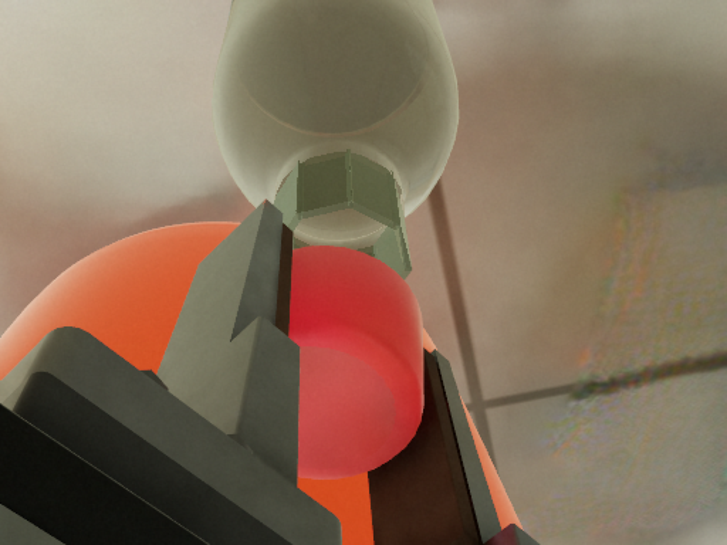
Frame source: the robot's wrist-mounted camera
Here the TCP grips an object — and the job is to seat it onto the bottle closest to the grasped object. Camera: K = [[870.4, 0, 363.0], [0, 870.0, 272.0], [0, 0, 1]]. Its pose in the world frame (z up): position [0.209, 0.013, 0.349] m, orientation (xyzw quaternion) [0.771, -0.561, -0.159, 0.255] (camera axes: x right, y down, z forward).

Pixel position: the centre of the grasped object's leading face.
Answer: (329, 320)

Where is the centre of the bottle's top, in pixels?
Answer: (341, 262)

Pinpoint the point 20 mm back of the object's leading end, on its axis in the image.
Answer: (317, 397)

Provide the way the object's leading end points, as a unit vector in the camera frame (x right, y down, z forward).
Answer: [0.05, -0.53, 0.85]

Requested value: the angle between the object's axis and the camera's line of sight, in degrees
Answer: 35.6°

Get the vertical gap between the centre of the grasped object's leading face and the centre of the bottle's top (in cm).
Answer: 1.5 cm

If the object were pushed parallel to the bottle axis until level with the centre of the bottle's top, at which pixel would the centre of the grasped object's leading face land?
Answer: (328, 270)

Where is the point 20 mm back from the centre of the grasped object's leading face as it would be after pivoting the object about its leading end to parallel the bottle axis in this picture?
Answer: (330, 402)

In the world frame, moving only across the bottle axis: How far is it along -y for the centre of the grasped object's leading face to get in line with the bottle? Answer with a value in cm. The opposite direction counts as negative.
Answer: 0.2

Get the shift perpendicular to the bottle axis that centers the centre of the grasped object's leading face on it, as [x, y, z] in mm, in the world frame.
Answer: [2.3, -1.7, 0.0]

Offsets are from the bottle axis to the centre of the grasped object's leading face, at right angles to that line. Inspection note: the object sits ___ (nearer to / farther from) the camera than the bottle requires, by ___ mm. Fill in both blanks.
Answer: Farther from, 2 mm

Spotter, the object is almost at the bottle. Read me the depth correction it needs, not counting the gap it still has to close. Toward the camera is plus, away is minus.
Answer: +2 mm

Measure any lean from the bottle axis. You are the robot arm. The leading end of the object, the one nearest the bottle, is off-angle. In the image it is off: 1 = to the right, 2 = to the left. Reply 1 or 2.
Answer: 1

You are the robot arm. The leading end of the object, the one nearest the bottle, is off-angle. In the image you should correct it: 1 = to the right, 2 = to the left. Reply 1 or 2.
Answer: 2

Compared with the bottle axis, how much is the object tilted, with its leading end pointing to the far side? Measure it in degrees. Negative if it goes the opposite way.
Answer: 2.9

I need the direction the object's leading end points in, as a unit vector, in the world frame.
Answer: [-0.02, -0.11, -0.99]

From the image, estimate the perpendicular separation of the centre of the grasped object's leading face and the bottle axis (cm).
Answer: 0.3 cm
